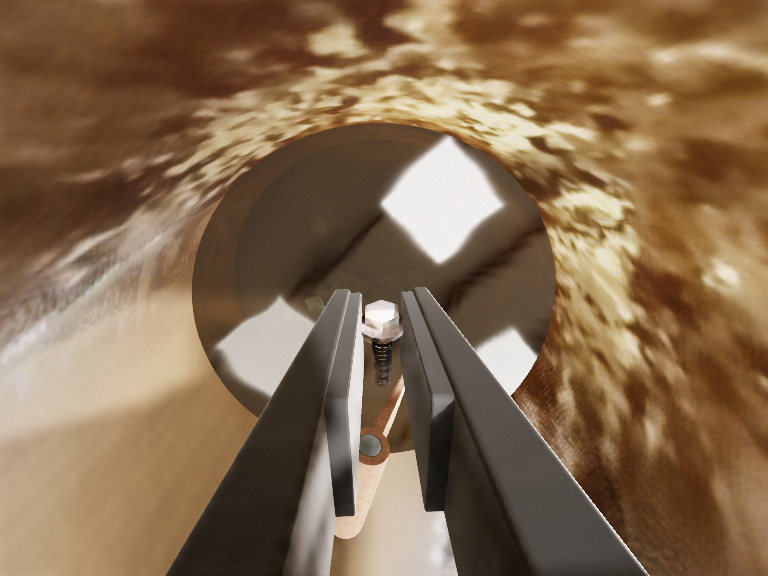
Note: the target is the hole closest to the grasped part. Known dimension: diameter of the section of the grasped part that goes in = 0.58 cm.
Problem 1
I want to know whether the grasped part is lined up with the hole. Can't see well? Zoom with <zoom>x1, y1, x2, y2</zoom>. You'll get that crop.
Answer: <zoom>280, 280, 500, 500</zoom>
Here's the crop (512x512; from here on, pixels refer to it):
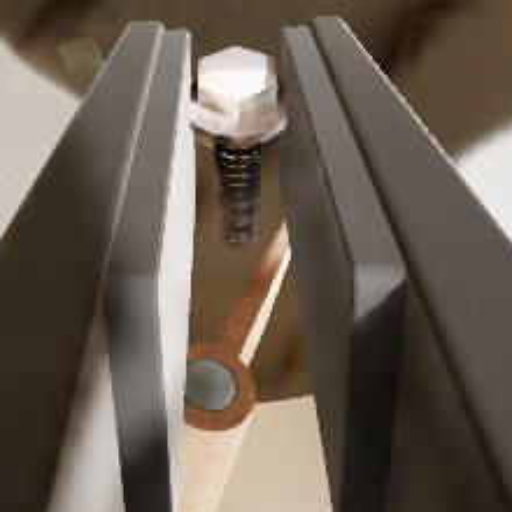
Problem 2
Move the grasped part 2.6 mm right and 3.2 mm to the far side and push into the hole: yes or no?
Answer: No. Swing the grasped part's back end 11 degrees right and 16 degrees to the far side, pivoting on its leading end. Then make that move, and push it straight in.
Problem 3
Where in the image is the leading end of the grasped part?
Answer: (238, 234)
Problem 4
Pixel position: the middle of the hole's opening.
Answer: (208, 383)
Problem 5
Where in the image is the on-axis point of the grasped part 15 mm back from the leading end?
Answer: (237, 153)
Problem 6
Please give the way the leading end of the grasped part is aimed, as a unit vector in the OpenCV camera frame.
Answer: [0.00, 0.84, 0.54]
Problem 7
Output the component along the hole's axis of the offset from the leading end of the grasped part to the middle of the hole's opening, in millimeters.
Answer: 30.5
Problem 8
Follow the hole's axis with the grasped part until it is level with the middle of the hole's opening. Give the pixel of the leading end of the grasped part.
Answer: (186, 394)
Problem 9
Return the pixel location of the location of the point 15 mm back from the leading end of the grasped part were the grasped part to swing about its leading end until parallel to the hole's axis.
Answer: (268, 140)
